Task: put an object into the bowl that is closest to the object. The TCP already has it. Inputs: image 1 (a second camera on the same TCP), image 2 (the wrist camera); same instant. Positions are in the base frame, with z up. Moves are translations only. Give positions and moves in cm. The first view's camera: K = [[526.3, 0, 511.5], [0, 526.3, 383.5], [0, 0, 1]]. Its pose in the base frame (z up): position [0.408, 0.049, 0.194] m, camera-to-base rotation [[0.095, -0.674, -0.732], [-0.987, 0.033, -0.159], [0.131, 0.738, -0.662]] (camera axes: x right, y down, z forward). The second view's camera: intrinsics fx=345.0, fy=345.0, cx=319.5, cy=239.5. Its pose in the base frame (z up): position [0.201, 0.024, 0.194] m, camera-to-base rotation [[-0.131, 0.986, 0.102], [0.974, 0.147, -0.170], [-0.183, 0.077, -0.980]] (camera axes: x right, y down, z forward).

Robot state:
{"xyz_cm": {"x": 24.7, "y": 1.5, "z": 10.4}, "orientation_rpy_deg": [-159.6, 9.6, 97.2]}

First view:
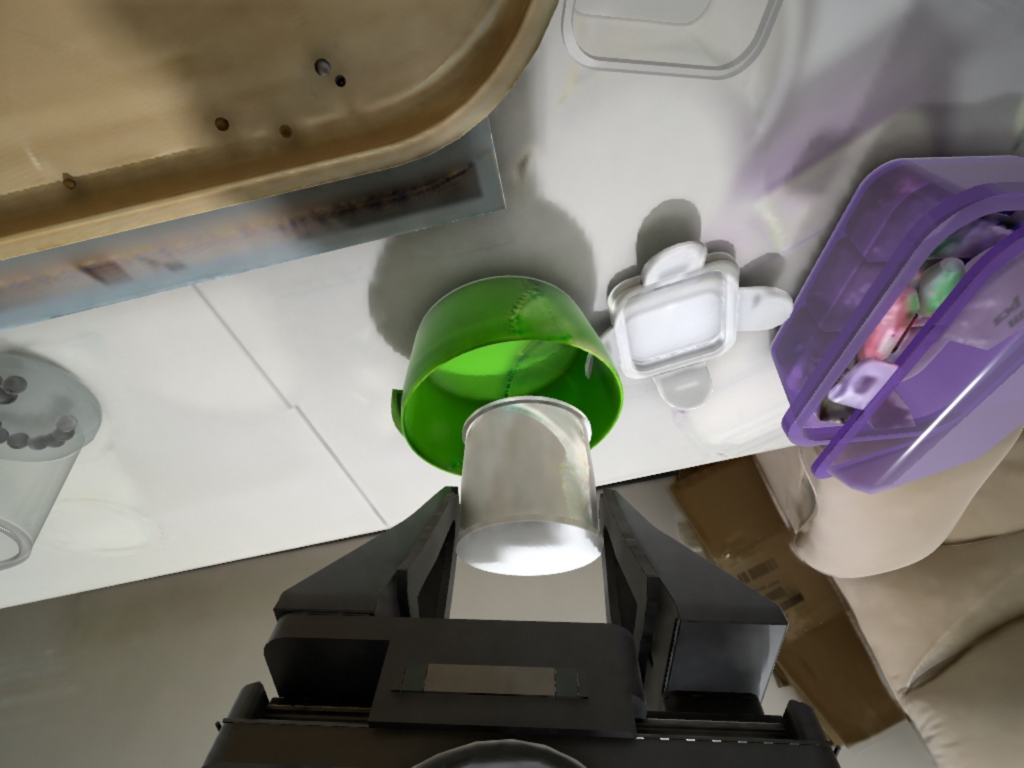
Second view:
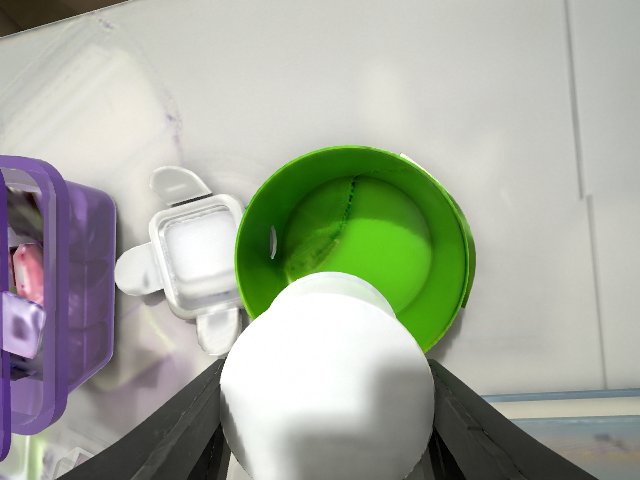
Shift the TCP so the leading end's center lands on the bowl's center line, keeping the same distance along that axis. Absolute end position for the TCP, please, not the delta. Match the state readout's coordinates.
{"x": 22.4, "y": 1.4, "z": 10.4}
